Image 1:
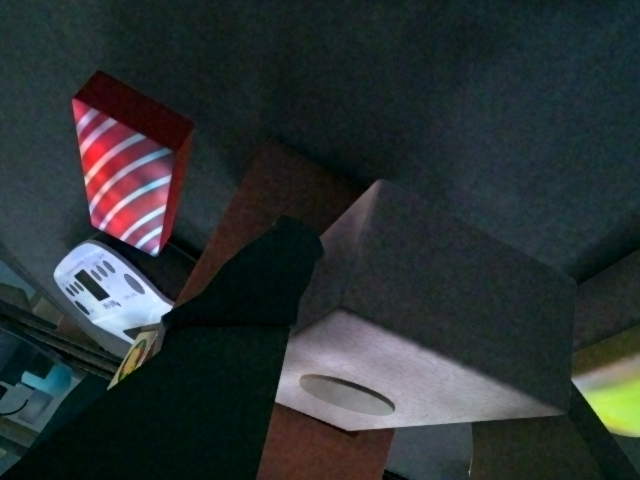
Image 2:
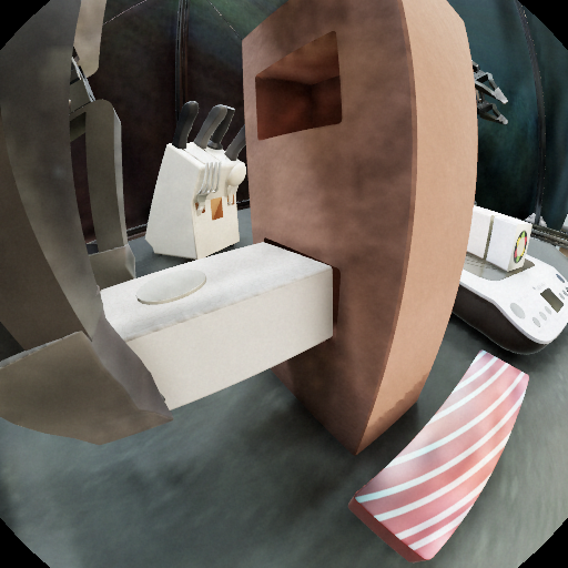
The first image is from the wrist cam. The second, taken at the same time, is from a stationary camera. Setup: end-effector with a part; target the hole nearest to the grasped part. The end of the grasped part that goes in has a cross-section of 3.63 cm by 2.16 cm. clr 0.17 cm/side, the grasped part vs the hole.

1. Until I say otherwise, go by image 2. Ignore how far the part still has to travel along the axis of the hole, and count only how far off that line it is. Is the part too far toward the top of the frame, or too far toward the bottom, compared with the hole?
Too far toward the top

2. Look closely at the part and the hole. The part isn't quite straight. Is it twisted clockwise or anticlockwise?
anticlockwise

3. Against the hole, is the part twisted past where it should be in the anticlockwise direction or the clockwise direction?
anticlockwise

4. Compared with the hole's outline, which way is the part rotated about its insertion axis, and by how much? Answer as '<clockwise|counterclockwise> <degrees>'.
counterclockwise 3

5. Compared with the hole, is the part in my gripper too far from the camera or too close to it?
It's too close to the camera.
